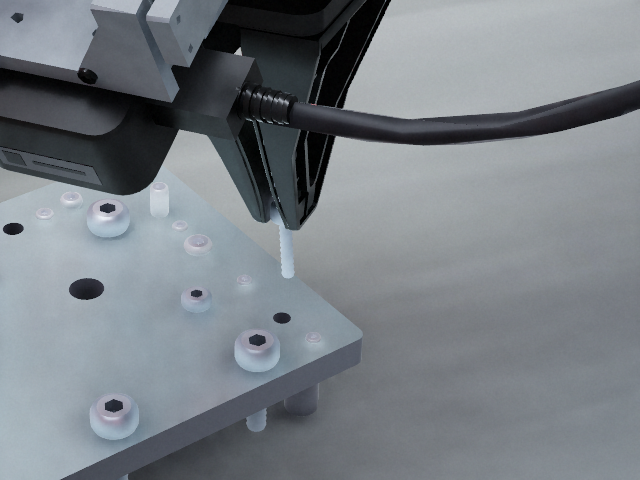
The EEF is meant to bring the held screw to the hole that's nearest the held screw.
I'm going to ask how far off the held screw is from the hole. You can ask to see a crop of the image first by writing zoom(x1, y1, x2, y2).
zoom(210, 210, 360, 360)
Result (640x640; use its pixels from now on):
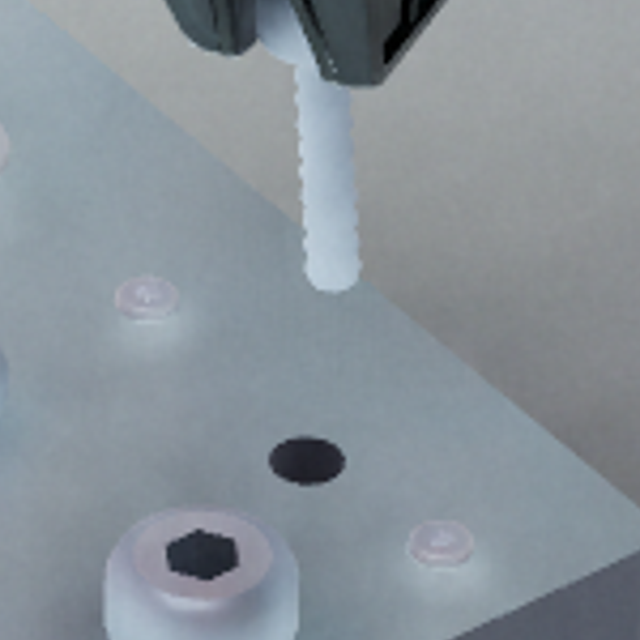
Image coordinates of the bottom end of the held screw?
[333, 277]
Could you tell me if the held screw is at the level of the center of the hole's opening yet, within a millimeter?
no
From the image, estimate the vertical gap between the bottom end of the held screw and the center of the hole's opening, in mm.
9.3
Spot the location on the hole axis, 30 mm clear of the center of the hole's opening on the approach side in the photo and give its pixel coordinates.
[315, 91]
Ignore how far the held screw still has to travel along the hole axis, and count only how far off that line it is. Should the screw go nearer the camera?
Yes
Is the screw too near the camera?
No
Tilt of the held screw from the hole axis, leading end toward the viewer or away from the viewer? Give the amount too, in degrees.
2 degrees toward
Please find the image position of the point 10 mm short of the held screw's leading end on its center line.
[326, 153]
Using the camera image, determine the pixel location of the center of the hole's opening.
[307, 461]
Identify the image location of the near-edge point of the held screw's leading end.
[333, 294]
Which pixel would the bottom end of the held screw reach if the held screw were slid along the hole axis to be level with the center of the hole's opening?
[330, 389]
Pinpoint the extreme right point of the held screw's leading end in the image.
[361, 277]
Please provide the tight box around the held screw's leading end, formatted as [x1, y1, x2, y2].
[305, 261, 361, 294]
